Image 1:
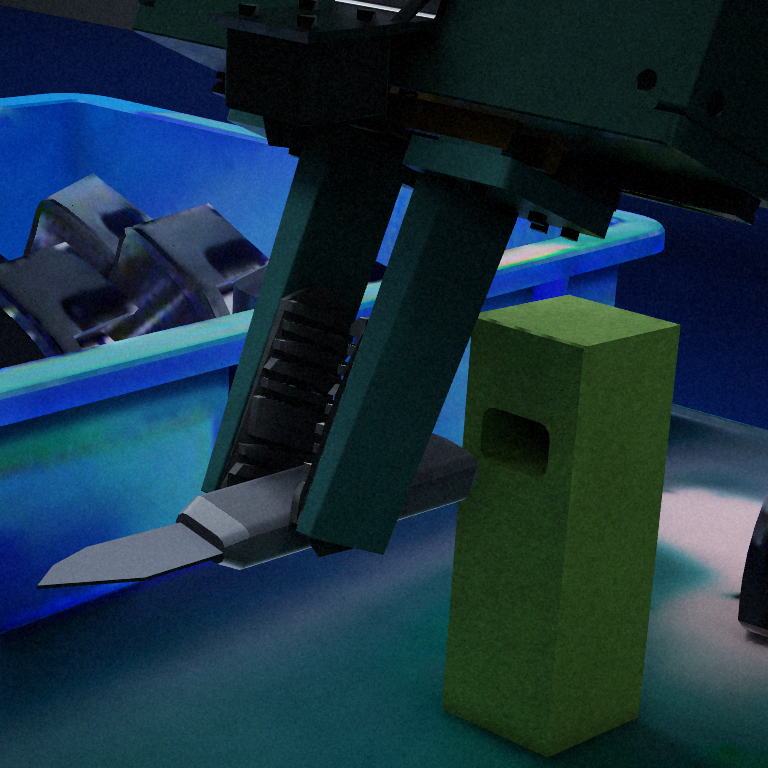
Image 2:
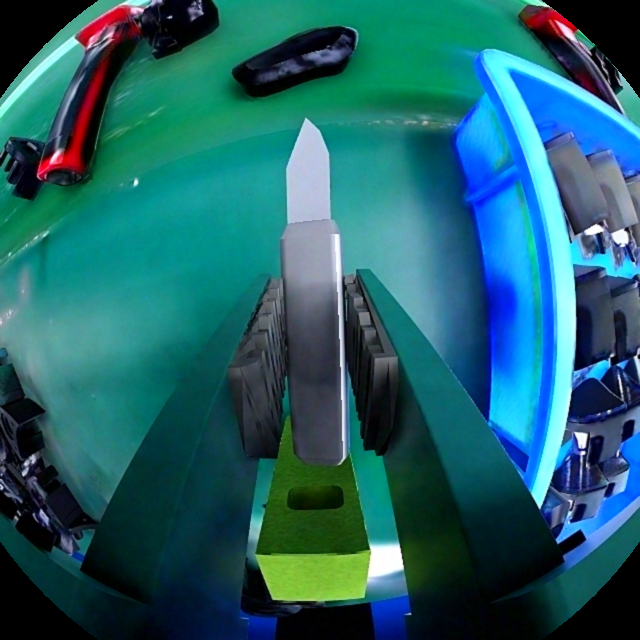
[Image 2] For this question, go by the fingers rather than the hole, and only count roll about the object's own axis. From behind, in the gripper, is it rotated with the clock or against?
with
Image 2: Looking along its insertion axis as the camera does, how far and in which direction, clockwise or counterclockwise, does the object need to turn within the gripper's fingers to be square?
It needs to turn 10.4° counterclockwise in the fingers.
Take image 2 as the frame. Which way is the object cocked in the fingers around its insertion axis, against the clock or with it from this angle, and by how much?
With the clock, 10.4°
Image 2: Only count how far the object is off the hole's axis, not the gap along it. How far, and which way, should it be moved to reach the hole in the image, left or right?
3.3 mm left
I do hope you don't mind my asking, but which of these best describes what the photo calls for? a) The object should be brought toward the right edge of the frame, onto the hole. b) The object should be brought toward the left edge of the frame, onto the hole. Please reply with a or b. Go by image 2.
b
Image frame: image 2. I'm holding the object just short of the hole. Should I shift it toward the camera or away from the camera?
I should shift it toward the camera.
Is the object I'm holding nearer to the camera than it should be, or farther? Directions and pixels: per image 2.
It's farther than it should be.
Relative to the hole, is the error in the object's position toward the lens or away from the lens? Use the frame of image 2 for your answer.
Away from the lens
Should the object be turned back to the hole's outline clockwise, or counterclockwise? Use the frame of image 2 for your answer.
counterclockwise
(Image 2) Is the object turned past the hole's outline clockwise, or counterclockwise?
clockwise
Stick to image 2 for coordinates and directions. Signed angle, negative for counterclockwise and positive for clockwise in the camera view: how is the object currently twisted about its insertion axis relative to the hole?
11.2°
